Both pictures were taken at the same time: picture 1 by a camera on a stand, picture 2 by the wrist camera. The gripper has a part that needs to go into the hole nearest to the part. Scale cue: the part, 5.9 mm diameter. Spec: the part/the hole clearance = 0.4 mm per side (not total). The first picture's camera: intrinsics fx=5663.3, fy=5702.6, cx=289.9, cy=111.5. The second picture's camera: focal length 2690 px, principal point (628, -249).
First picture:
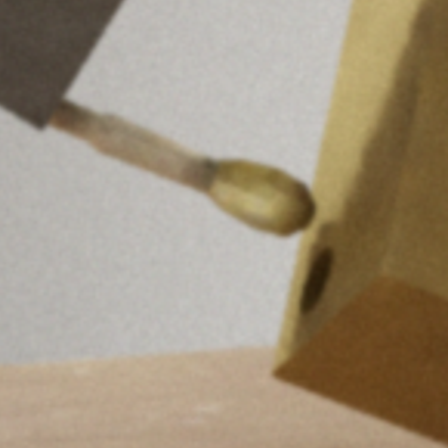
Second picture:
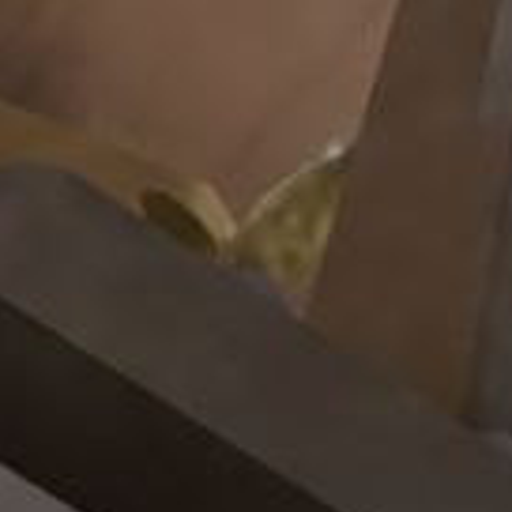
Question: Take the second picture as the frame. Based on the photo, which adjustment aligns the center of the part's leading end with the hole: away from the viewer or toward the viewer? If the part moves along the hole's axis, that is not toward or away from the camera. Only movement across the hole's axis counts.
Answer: Away
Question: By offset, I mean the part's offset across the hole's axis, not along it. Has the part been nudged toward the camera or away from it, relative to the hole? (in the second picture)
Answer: Toward it
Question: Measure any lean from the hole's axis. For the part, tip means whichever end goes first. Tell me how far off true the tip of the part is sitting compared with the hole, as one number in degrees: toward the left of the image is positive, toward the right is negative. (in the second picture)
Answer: -4.6°
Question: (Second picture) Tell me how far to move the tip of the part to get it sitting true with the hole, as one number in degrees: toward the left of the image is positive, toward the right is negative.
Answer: 4.6°
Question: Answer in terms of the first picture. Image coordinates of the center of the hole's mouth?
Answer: (316, 280)
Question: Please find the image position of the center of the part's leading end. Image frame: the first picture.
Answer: (310, 217)
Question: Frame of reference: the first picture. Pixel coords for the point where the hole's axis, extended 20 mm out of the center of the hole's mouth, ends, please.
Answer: (117, 201)
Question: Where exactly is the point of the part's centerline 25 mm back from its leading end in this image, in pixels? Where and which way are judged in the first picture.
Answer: (70, 117)
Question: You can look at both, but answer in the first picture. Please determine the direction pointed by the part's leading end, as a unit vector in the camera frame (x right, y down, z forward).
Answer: [0.86, 0.36, 0.35]
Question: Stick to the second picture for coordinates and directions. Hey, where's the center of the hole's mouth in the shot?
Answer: (180, 226)
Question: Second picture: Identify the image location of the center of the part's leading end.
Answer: (249, 287)
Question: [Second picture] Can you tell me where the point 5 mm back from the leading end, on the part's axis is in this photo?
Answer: (295, 227)
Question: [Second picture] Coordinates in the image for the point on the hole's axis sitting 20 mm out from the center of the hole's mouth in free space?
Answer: (384, 1)
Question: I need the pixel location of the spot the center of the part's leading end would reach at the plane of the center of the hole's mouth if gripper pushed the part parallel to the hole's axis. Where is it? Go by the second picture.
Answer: (234, 303)
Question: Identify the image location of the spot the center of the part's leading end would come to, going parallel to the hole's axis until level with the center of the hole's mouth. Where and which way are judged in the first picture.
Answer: (324, 222)
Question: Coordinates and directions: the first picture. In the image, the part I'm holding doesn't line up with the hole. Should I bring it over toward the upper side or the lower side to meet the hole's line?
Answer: lower
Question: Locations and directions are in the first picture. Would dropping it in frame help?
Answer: Yes
